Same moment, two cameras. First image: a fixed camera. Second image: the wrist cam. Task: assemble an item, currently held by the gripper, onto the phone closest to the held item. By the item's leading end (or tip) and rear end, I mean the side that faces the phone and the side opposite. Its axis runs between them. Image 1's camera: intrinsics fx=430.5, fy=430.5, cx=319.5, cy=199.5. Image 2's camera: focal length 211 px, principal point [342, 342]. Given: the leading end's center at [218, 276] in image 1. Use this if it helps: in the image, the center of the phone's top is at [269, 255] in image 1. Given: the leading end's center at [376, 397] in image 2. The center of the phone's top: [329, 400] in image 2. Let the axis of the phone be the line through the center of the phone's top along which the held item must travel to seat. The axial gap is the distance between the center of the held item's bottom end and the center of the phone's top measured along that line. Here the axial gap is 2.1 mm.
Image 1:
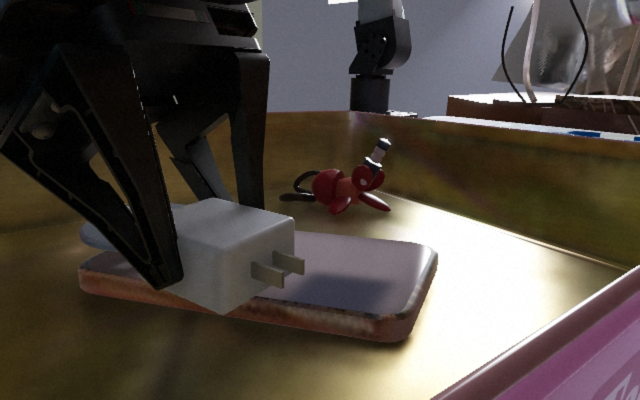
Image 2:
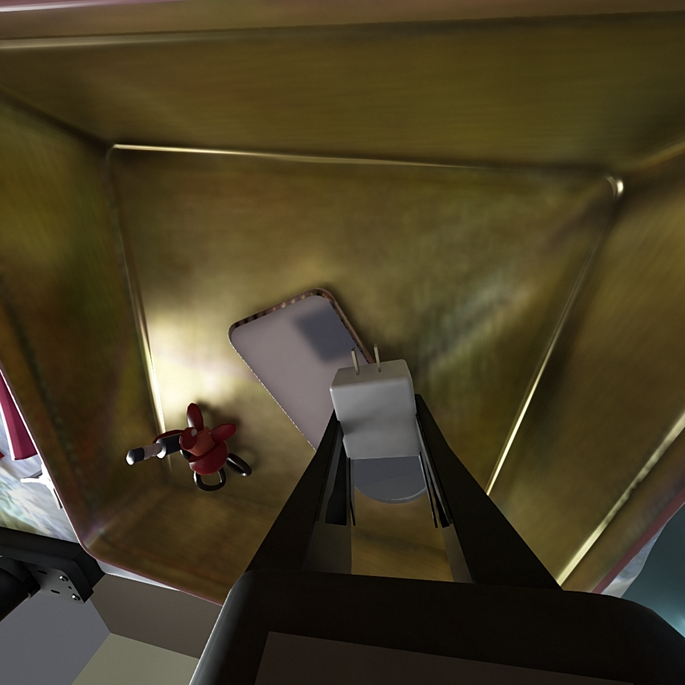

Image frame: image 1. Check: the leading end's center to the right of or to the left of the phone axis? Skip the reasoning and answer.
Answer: left

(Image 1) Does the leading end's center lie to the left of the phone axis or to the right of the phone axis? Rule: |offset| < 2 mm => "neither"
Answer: left

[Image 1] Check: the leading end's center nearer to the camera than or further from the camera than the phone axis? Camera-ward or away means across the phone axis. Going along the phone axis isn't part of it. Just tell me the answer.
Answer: nearer

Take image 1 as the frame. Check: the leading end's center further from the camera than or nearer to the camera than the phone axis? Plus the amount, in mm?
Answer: nearer, 23.2 mm
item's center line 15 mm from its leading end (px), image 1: [216, 242]
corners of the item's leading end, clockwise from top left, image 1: [137, 280], [215, 246], [296, 272], [223, 318]
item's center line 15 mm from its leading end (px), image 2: [376, 411]
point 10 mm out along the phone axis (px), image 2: [325, 409]
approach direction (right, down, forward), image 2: [0.16, -0.29, 0.94]
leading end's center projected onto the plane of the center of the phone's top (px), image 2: [376, 395]
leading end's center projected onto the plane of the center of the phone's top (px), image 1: [219, 281]
